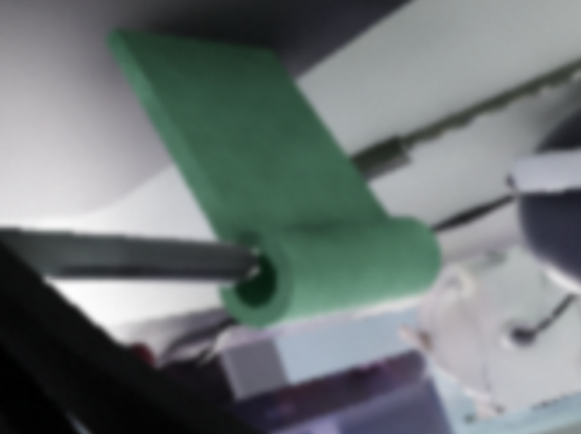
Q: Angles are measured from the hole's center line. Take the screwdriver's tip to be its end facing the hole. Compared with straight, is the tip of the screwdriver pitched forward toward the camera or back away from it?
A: The tip is pitched back away from the camera.
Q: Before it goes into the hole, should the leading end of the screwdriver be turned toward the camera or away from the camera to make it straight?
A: toward
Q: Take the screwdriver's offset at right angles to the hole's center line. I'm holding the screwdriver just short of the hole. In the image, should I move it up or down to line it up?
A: down
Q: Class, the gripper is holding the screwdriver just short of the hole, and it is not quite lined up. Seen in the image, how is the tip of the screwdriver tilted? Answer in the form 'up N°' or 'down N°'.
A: down 6°
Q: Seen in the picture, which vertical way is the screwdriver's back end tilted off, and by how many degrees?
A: Up, 6°
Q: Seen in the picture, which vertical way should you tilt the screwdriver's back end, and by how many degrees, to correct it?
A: Down, 6°
